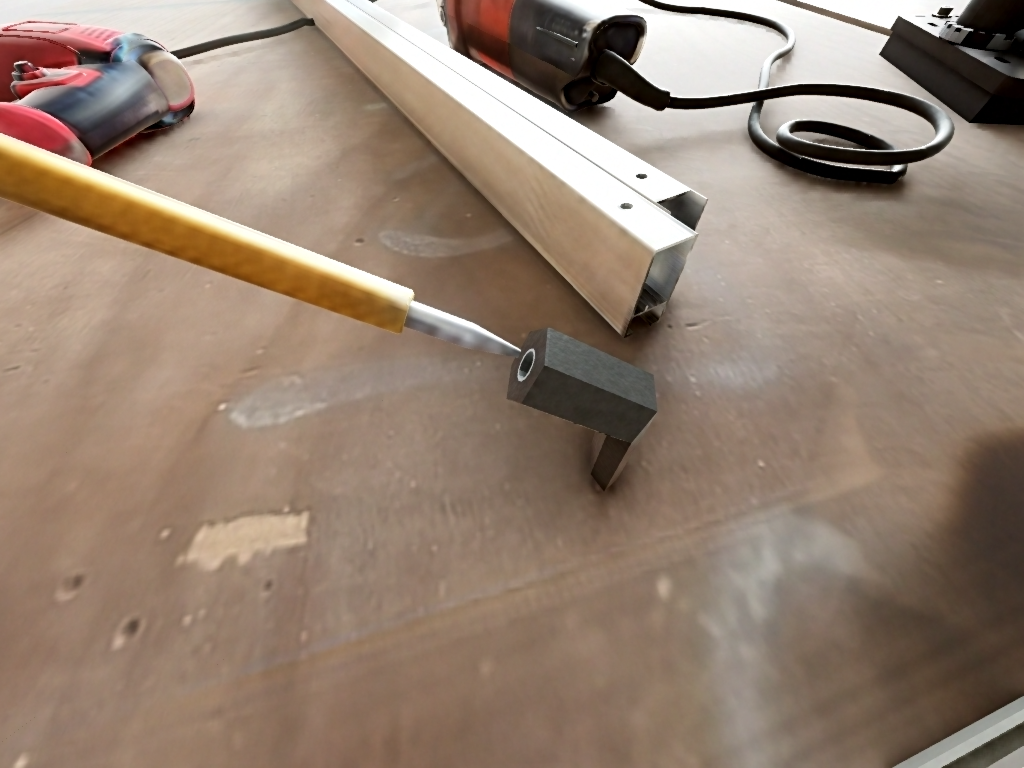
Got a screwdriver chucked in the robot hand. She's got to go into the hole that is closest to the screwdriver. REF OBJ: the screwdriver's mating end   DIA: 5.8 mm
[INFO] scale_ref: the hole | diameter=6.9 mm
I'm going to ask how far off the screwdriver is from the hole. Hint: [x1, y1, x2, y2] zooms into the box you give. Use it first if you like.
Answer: [360, 250, 570, 460]
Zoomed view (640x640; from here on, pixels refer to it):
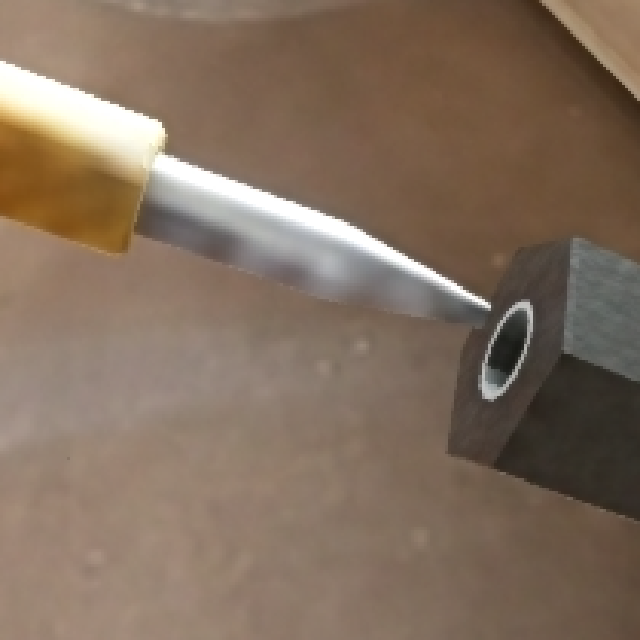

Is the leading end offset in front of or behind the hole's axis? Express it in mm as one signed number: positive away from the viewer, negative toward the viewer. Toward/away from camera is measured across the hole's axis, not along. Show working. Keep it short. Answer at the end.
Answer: Leading end at [484, 315], hole at [506, 350]
Gap along the axis ≈ 2.3 mm
Pushed straight in, it lands at [510, 326]
Its miss has a component of 4.4 px away from the viewer
Scale that way ≈ 4.63 px/mm
Offset = 4.4 / 4.63 = 1.0 mm
Final answer: 1.0

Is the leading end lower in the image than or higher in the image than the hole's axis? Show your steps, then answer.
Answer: Leading end at [484, 315], hole at [506, 350]
Gap along the axis ≈ 2.3 mm
Pushed straight in, it lands at [510, 326]
Its miss has a component of 23.5 px toward the top of the picture
Scale that way ≈ 13.27 px/mm
Offset = 23.5 / 13.27 = 1.8 mm
Final answer: Higher

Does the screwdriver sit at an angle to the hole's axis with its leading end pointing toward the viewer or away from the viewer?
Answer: Toward

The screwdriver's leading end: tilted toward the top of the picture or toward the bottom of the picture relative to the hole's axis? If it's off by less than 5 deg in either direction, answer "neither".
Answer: neither

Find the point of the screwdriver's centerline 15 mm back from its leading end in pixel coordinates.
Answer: [293, 246]

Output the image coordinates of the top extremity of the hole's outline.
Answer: [523, 307]

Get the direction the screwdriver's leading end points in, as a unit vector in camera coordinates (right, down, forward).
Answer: [0.91, 0.31, 0.27]

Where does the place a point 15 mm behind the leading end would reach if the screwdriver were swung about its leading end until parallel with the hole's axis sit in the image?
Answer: [298, 239]
